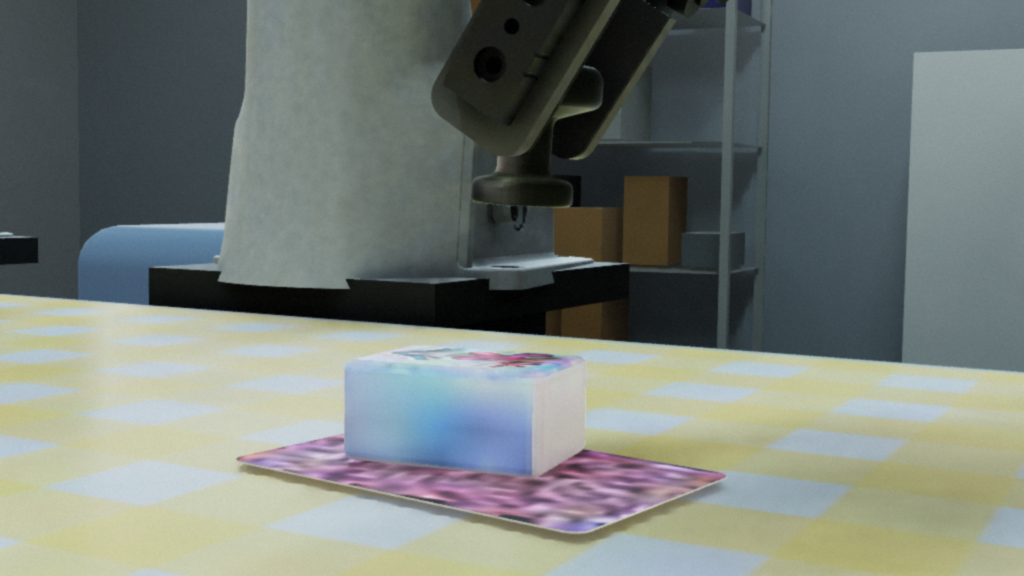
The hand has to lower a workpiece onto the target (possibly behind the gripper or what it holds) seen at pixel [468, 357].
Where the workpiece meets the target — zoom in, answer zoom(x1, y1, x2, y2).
zoom(210, 0, 730, 520)
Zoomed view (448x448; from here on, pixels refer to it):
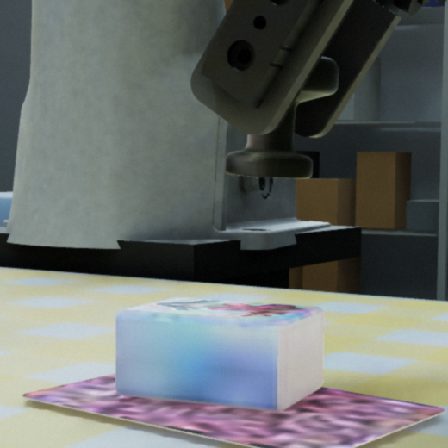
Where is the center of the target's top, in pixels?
(222, 307)
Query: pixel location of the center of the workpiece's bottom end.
(268, 175)
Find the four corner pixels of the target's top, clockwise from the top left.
(113, 309), (171, 295), (326, 305), (283, 322)
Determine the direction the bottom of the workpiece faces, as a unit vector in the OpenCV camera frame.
[-0.06, 0.99, 0.11]
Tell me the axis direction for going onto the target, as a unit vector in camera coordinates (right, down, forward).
[-0.01, 1.00, 0.08]
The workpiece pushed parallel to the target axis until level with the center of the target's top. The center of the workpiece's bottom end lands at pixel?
(266, 305)
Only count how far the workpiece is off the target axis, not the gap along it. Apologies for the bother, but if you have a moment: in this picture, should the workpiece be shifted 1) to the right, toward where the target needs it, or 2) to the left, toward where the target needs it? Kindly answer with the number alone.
2
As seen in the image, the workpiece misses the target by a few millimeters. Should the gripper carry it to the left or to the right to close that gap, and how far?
To the left, 11 mm
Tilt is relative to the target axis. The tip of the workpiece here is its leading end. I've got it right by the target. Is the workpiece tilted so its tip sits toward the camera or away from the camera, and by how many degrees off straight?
Tip away from the camera, 2°
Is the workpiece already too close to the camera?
No
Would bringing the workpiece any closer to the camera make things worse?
No
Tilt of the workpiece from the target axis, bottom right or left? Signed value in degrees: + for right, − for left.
-2
